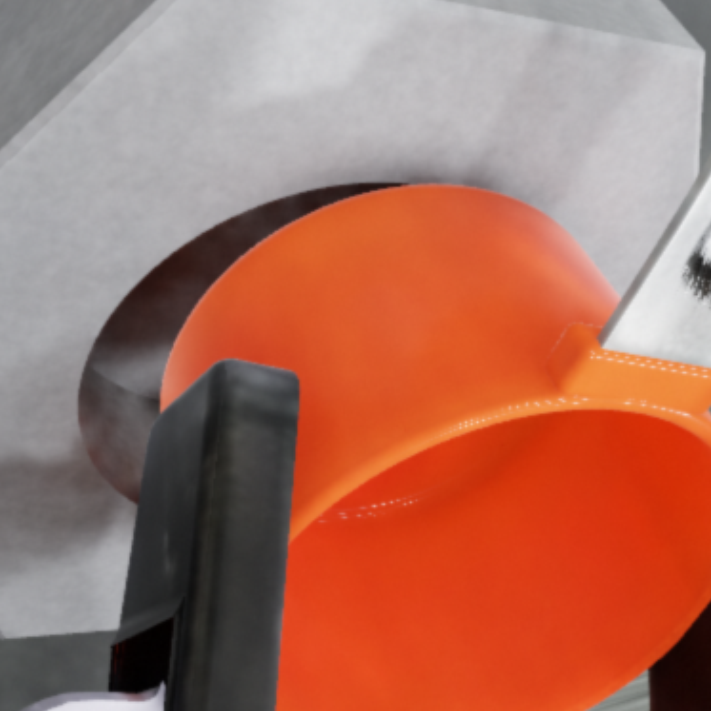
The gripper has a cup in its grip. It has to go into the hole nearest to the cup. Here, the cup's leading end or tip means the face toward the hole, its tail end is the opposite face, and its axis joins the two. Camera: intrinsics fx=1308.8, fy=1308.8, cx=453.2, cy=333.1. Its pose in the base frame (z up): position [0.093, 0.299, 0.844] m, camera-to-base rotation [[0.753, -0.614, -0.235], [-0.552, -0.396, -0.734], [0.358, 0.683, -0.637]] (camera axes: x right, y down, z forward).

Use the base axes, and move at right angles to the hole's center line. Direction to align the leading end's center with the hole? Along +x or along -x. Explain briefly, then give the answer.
Move right ≈ -6.8 mm, along [0.92, -0.40, 0.00]
Move to the far side ≈ 0.1 mm, along [-0.40, -0.92, 0.00]
x: -6.8 × 0.92 + 0.1 × -0.4 = -6.3 mm
Answer: -x
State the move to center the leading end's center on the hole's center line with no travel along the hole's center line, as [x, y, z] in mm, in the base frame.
[-6.2, 2.6, 0.0]
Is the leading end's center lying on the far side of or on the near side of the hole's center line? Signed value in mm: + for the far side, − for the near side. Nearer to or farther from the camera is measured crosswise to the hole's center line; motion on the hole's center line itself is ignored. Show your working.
Leading end at x=383, y=361, hole at x=323, y=374
Gap along the axis ≈ 1.9 mm
Pushed straight in, it lands at x=378, y=349
Its miss has a component of 0.5 px to the near side
Scale that way ≈ 5.75 px/mm
Offset = 0.5 / 5.75 = 0.1 mm
Answer: -0.1
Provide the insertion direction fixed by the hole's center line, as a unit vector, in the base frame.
[0.00, 0.00, -1.00]
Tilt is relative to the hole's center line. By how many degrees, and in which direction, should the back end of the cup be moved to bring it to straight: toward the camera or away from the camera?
4°, away from the camera
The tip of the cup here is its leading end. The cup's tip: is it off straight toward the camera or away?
Away, by 4°.
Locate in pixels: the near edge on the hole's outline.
x=245, y=211
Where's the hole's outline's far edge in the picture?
x=381, y=497
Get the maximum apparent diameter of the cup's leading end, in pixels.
445 px
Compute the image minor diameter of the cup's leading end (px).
310 px
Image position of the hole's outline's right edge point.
x=540, y=278
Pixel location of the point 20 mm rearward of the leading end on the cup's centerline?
x=442, y=490
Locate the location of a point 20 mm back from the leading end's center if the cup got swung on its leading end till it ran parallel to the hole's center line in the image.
x=446, y=497
